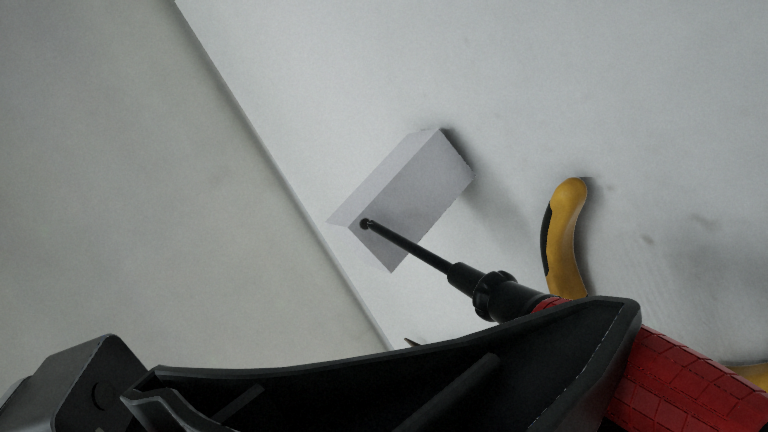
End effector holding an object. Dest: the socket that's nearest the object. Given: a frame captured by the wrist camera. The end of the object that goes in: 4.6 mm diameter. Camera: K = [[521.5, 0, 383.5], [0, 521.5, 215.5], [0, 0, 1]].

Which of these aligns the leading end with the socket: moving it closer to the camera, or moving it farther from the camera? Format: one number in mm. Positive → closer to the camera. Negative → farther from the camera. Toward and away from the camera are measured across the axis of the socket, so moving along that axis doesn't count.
-3.1
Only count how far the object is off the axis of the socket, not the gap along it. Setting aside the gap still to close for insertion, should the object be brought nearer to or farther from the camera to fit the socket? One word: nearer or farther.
farther
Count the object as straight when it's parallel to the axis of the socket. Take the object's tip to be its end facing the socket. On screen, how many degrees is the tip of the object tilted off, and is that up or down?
10°, up
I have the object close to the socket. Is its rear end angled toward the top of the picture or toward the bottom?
Bottom
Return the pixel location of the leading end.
[368, 222]
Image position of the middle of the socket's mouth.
[365, 223]
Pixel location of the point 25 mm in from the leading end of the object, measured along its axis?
[394, 237]
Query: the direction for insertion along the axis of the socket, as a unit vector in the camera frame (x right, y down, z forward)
[-0.42, -0.06, 0.91]
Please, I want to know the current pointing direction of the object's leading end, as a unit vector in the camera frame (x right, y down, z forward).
[-0.46, -0.24, 0.86]
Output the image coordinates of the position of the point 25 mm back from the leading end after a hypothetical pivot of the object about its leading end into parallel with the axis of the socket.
[391, 227]
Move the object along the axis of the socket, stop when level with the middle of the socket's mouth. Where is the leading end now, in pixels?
[359, 221]
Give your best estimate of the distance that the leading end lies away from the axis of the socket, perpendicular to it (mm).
3.2
